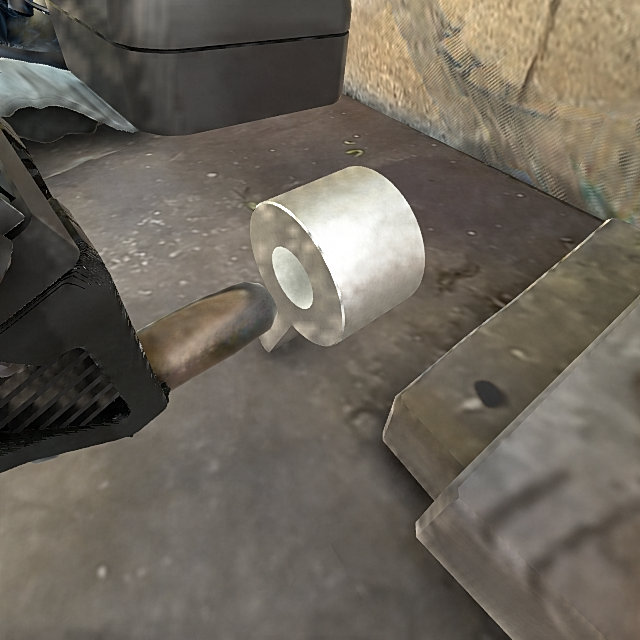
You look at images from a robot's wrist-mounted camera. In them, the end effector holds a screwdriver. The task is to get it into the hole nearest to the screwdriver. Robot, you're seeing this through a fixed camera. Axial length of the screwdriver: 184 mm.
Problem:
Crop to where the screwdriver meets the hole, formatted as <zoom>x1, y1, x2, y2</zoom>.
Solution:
<zoom>100, 160, 390, 450</zoom>
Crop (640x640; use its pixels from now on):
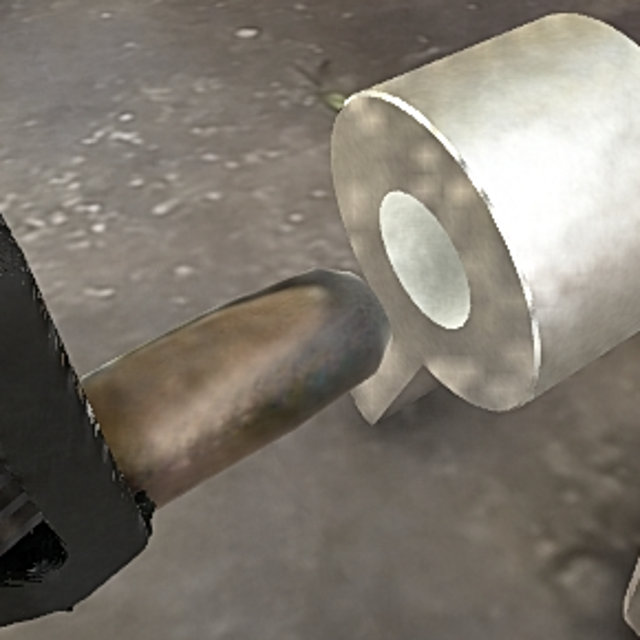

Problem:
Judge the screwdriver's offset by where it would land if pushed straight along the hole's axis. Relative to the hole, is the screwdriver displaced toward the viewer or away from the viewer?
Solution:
Away from the viewer

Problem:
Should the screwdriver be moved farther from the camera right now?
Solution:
No

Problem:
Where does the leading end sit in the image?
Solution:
[372, 307]

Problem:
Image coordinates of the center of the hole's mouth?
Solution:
[423, 262]

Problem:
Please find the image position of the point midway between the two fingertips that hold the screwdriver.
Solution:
[80, 511]

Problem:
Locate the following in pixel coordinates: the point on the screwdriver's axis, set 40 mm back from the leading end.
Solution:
[155, 425]

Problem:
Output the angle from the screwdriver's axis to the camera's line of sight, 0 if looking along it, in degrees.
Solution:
71°

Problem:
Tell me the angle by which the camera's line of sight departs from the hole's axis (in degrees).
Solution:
66°

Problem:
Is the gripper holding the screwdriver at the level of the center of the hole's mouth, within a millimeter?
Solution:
No

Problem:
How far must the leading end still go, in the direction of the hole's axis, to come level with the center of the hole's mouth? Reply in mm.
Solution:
10 mm

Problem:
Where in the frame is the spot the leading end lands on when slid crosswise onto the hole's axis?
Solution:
[375, 287]

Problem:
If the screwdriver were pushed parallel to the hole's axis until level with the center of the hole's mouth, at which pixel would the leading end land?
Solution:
[418, 283]

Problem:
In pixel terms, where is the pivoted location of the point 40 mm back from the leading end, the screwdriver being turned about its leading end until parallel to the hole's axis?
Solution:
[154, 423]

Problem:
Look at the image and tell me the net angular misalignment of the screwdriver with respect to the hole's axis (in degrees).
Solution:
1°
